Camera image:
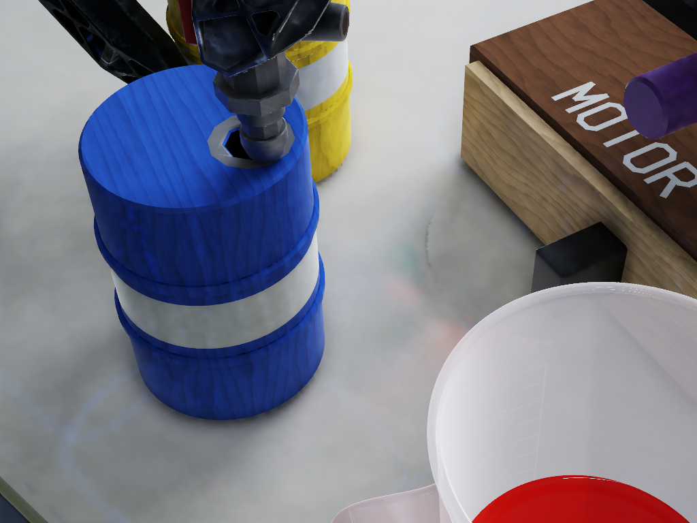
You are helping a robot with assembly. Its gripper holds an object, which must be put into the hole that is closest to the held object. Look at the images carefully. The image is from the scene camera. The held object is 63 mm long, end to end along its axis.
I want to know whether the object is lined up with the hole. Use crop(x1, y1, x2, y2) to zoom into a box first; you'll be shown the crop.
crop(170, 40, 360, 230)
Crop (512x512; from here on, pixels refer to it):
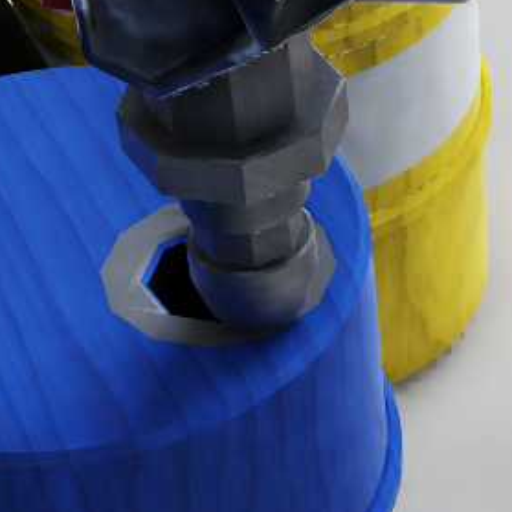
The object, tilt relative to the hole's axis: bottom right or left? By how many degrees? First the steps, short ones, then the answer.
Bottom at [258, 297]
20 mm back along its center line: [235, 127]
If it were straight, that would be at [238, 127]
The difference has a component of 3.1 px left
At about 11.21 px/mm, that's 3.1 / 11.21 = 0.3 mm
Its top leans asin(0.3 / 20) = 1° that way, so its bottom points right
So: 1° right
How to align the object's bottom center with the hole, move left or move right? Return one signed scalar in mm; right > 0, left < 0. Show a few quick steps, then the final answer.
Bottom at [258, 297], hole at [218, 267]
Gap along the axis ≈ 1.0 mm
Pushed straight in, it lands at [259, 305]
Its miss has a component of 36.3 px right
Scale that way ≈ 10.53 px/mm
Offset = 36.3 / 10.53 = 3.4 mm
So: -3.4
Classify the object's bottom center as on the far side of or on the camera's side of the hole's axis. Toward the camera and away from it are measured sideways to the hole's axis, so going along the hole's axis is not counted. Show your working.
Bottom at [258, 297], hole at [218, 267]
Gap along the axis ≈ 1.0 mm
Pushed straight in, it lands at [259, 305]
Its miss has a component of 42.3 px towards the camera
Scale that way ≈ 6.81 px/mm
Offset = 42.3 / 6.81 = 6.2 mm
So: Camera's side
